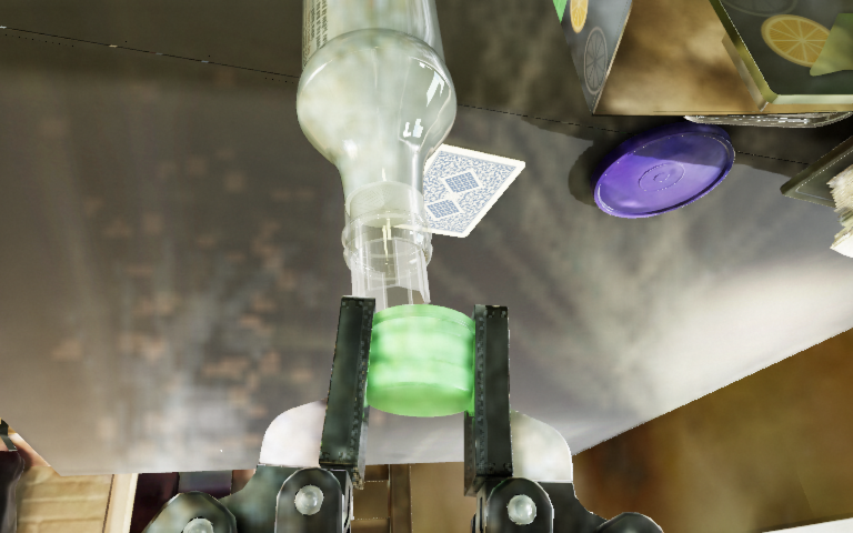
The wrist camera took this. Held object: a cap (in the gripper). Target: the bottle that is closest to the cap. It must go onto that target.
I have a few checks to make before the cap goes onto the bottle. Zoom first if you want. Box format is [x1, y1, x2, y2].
[300, 200, 570, 470]
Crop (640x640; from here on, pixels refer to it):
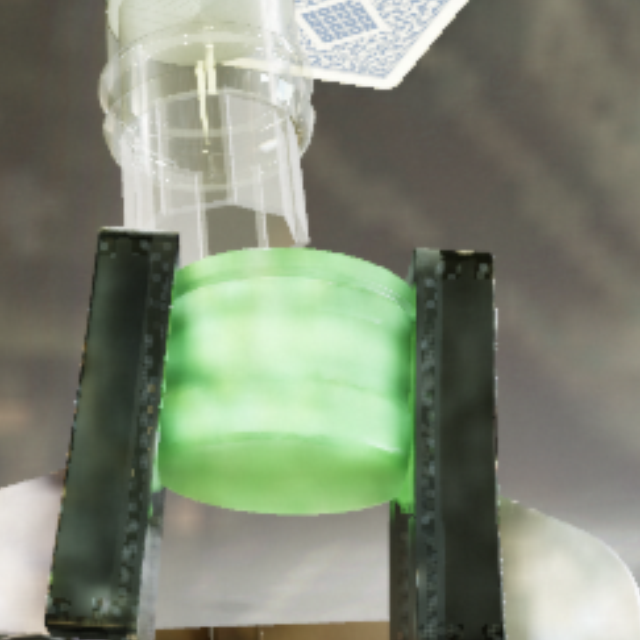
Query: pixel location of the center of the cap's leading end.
(289, 302)
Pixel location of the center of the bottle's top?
(218, 242)
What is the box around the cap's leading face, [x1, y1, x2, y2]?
[160, 245, 418, 351]
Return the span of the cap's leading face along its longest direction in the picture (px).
258 px
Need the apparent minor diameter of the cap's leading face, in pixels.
105 px
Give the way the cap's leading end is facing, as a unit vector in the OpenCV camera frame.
[0.04, -0.87, 0.50]
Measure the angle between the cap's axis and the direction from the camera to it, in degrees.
66°
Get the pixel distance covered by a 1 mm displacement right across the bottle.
9.1
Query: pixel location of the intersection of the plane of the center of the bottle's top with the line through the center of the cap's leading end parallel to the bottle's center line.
(277, 183)
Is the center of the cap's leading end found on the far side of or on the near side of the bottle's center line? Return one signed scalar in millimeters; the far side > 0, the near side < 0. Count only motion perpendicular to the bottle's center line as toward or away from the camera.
-12.3
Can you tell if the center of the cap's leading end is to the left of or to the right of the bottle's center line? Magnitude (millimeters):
Right, 6.7 mm
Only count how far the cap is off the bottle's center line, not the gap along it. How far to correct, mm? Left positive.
6.7 mm
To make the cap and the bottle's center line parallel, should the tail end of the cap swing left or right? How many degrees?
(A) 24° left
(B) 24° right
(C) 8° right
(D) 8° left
C
